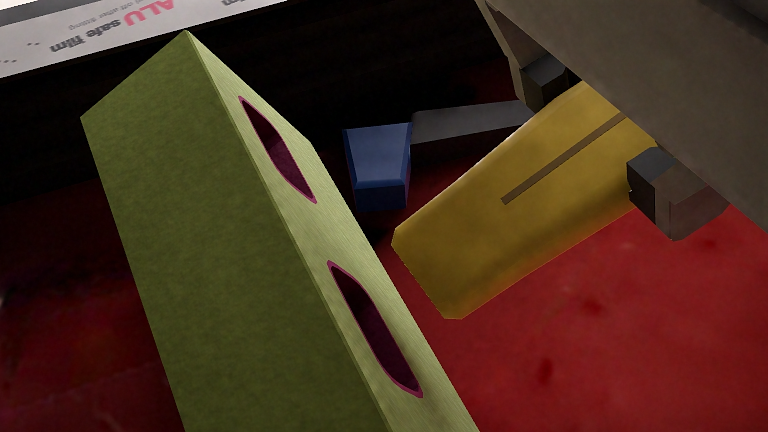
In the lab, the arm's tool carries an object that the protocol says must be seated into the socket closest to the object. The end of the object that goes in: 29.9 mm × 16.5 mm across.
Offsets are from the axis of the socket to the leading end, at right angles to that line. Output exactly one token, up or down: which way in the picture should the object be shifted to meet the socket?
down

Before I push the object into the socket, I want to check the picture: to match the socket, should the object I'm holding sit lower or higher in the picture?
lower

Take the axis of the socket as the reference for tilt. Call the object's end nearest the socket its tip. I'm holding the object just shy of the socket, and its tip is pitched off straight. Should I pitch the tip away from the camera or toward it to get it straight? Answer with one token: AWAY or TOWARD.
AWAY

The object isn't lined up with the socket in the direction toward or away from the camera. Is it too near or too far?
Too far
